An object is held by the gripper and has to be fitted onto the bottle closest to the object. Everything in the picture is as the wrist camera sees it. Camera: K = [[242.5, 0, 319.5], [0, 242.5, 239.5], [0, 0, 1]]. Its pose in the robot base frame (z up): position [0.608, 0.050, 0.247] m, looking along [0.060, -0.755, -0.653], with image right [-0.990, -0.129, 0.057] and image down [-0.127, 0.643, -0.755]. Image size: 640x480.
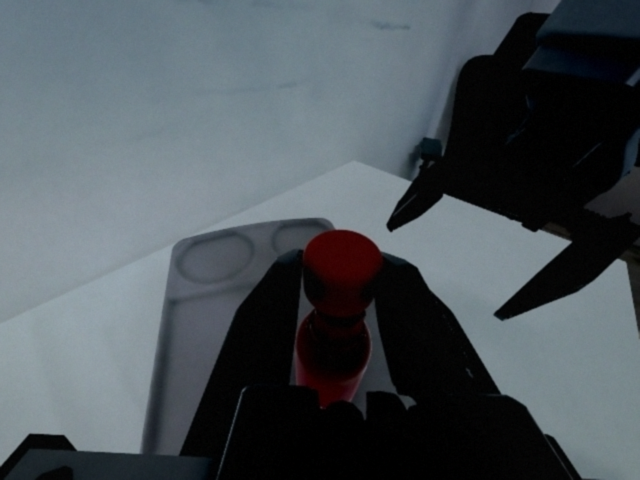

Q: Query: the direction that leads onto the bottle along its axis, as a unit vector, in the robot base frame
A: [0.00, 0.00, -1.00]
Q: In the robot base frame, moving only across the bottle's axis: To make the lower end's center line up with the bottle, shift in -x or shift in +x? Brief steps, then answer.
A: Move right ≈ 2.3 mm, along [-1.00, 0.08, 0.00]
Move away from the camera ≈ 2.1 mm, along [-0.08, -1.00, 0.00]
x: 2.3 × -1.0 + 2.1 × -0.08 = -2.5 mm
=> -x
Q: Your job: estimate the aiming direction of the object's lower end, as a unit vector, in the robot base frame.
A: [-0.02, -0.02, -1.00]
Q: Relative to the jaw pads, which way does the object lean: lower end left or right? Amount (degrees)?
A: Left, 1°
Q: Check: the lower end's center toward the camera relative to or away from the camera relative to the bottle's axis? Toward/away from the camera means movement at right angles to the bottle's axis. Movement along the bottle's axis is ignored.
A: Toward
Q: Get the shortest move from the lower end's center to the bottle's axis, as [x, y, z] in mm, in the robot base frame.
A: [-2.4, -2.0, 0.0]
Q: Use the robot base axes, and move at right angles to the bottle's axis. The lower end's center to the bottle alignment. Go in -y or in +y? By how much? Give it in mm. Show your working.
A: Move right ≈ 2.3 mm, along [-1.00, 0.08, 0.00]
Move away from the camera ≈ 2.1 mm, along [-0.08, -1.00, 0.00]
y: 2.3 × 0.08 + 2.1 × -1.0 = -1.9 mm
=> -y, 1.9 mm
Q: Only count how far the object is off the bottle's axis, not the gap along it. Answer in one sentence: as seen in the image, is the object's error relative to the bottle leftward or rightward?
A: Its error is leftward.
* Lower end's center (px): (338, 285)
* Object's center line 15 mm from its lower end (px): (342, 261)
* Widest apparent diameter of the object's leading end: 71 px
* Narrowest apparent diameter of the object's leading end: 57 px
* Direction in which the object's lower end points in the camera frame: [-0.04, 0.75, 0.66]
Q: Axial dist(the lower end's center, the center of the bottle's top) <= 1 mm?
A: No
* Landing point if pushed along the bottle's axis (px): (335, 306)
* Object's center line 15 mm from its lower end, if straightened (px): (343, 261)
